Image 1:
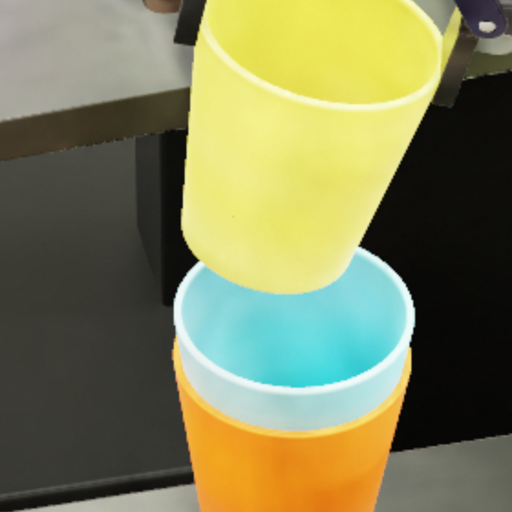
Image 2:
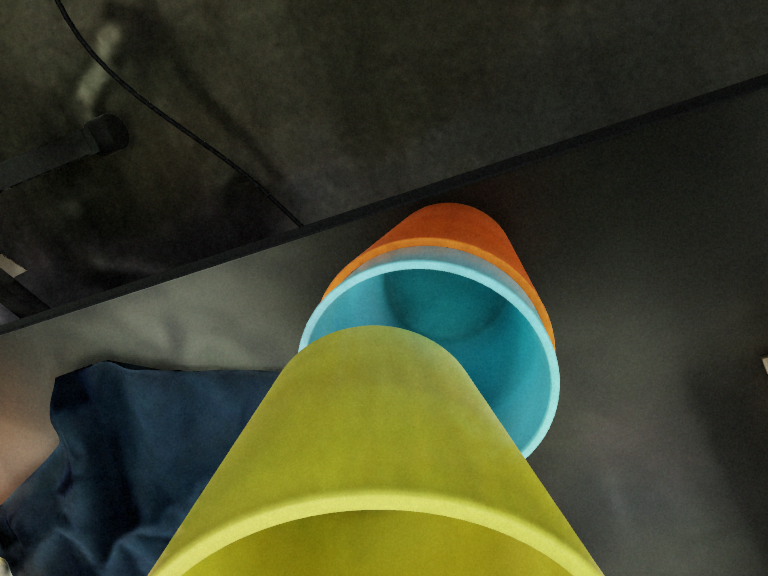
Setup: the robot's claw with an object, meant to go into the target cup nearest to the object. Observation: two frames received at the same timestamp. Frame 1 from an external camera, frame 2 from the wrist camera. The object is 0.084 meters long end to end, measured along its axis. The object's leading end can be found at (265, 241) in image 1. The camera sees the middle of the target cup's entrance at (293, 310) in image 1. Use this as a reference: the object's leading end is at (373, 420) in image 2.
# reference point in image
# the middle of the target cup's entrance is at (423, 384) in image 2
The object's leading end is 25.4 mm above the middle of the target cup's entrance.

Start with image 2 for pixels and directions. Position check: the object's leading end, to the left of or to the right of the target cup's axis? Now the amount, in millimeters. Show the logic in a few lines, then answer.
Leading end at (373, 420), target cup at (423, 384)
Gap along the axis ≈ 25.4 mm
Pushed straight in, it lands at (389, 372)
Its miss has a component of 36.6 px left
Scale that way ≈ 3.36 px/mm
Offset = 36.6 / 3.36 = 10.9 mm
Answer: 10.9 mm left
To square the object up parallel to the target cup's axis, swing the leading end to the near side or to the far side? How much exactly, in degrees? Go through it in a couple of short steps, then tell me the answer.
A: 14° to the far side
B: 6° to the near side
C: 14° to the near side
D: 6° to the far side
Leading end at (373, 420)
50 mm back along its center line: (374, 556)
If it were straight, that would be at (327, 566)
The difference has a component of 19.3 px to the near side
At about 3.81 px/mm, that's 19.3 / 3.81 = 5.1 mm
Its rear end leans asin(5.1 / 50) = 6° that way, so its leading end points to the far side
Answer: B
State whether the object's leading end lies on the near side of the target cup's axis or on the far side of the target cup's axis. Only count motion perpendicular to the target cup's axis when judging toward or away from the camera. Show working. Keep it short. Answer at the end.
Image 2: leading end at (373, 420), target cup at (423, 384)
Image 1: leading end at (265, 241), target cup at (293, 310)
Let g be the gap along the axis, d the offset away from image 2's camera, and s the offset to the right in image 2
s ≈ -10.9 mm
In image 2 it looks 12.1 mm out along the axis: 0.53 g + 0.85 d + 0.04 s = 12.1
In image 1 it looks 21.9 mm out along the axis: 0.75 g - 0.63 d - 0.2 s = 21.9
Solving: g = 25.4 mm, d = -1.1 mm
Answer: near side
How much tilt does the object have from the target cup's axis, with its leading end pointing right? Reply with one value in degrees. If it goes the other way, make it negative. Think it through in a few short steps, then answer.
Leading end at (373, 420)
50 mm back along its center line: (374, 556)
If it were straight, that would be at (327, 566)
The difference has a component of 43.3 px right
At about 5.18 px/mm, that's 43.3 / 5.18 = 8.4 mm
Its rear end leans asin(8.4 / 50) = 10° that way, so its leading end points left
Answer: -10
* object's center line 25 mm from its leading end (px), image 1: (281, 180)
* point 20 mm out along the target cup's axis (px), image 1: (295, 263)
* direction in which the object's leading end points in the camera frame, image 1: [-0.21, 0.79, 0.57]
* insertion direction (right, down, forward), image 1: [-0.02, 0.78, 0.62]
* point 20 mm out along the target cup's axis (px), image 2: (415, 423)
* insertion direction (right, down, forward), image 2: [0.17, -0.39, 0.91]
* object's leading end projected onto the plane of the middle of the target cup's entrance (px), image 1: (263, 300)
